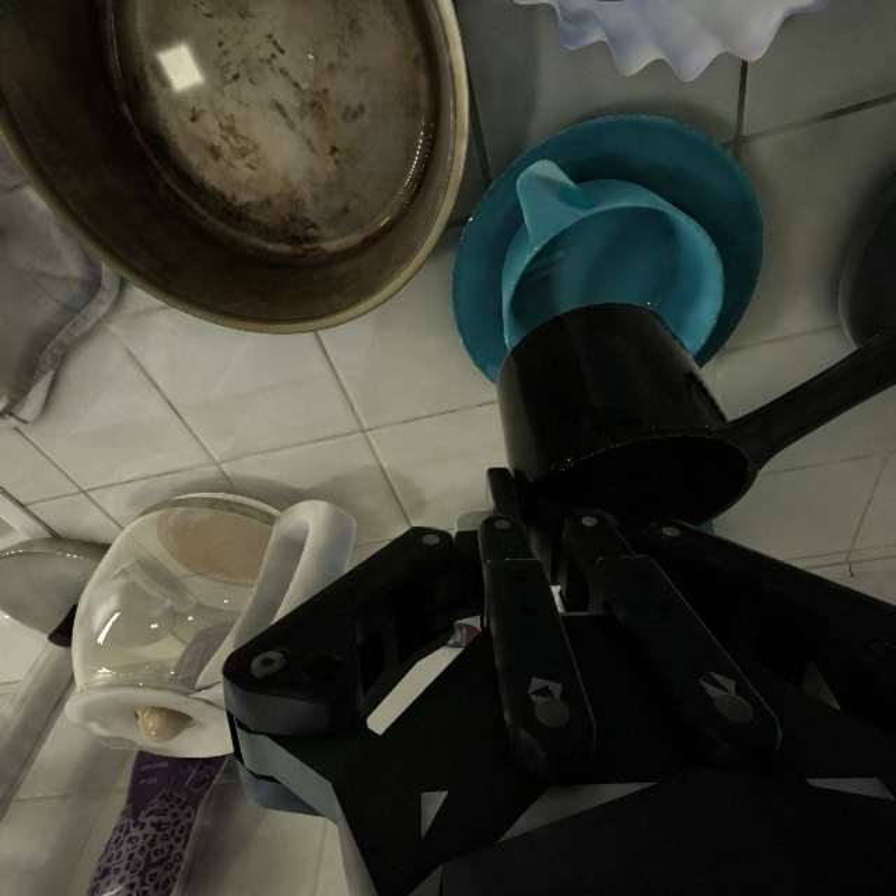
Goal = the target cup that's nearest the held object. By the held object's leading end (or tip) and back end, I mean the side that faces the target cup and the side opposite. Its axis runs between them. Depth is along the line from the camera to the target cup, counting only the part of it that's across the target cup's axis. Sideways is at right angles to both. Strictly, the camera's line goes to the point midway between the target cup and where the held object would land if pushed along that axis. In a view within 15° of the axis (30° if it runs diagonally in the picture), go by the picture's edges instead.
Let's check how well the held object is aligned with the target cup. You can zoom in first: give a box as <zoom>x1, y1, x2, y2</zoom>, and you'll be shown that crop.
<zoom>370, 50, 870, 550</zoom>
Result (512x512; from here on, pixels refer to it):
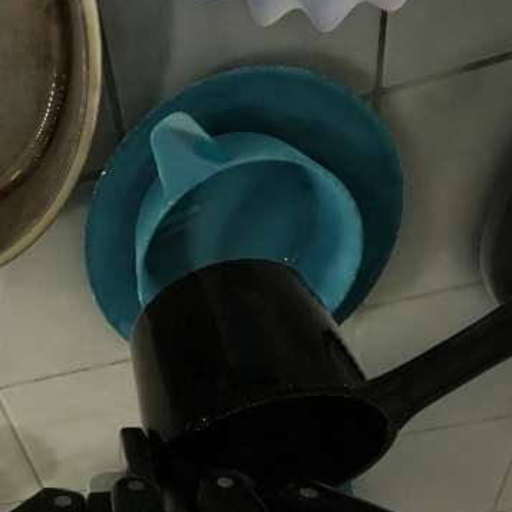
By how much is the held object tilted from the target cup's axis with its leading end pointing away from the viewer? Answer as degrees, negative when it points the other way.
-14
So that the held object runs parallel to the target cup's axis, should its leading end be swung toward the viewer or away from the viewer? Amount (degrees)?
14 deg away
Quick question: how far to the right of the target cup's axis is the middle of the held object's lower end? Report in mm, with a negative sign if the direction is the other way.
-18.4
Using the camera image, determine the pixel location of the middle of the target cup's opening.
(247,273)
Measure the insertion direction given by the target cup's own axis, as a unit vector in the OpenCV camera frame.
[0.01, -0.66, 0.75]
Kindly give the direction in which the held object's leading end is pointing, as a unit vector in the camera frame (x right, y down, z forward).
[-0.10, -0.80, 0.59]
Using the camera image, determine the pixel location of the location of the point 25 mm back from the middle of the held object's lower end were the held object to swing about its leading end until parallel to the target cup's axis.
(232,367)
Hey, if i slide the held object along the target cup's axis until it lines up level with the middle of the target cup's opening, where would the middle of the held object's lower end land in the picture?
(203,283)
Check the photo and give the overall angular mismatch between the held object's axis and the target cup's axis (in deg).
14
